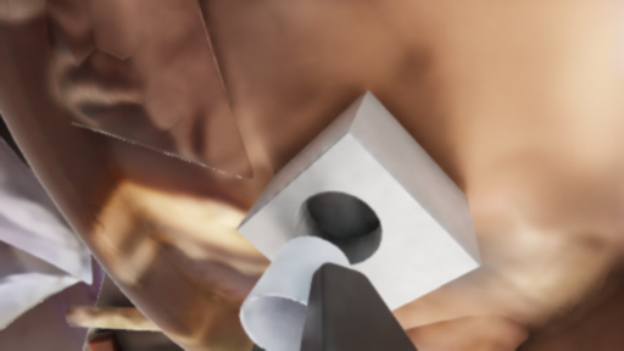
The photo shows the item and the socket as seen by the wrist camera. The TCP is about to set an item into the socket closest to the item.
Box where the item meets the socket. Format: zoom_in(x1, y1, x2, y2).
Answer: zoom_in(220, 121, 450, 351)
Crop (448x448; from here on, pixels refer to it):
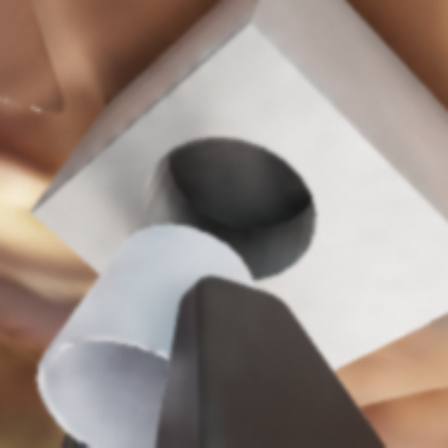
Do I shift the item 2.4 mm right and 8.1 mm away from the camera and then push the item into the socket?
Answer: No. That move goes the wrong way. Tilt the item's rear end 5 degrees toward the camera, pivoting on its leading end. Shift the item 2.4 mm right and 8.1 mm toward the camera. Then slide it straight in.
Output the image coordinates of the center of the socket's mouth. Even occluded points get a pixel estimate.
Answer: (228, 212)
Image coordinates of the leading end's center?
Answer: (185, 279)
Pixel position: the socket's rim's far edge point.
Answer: (205, 275)
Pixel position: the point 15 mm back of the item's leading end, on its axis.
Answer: (146, 375)
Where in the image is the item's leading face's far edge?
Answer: (170, 324)
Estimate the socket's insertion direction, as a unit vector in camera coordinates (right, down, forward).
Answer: [0.24, -0.45, 0.86]
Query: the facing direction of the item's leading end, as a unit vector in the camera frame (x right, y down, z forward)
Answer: [0.29, -0.51, 0.81]
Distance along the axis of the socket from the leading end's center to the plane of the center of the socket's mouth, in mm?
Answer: 5.2 mm
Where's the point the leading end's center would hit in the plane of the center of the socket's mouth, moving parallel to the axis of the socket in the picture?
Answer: (194, 253)
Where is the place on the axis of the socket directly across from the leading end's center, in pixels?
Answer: (219, 237)
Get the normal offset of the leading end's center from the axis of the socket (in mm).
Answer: 8.4 mm
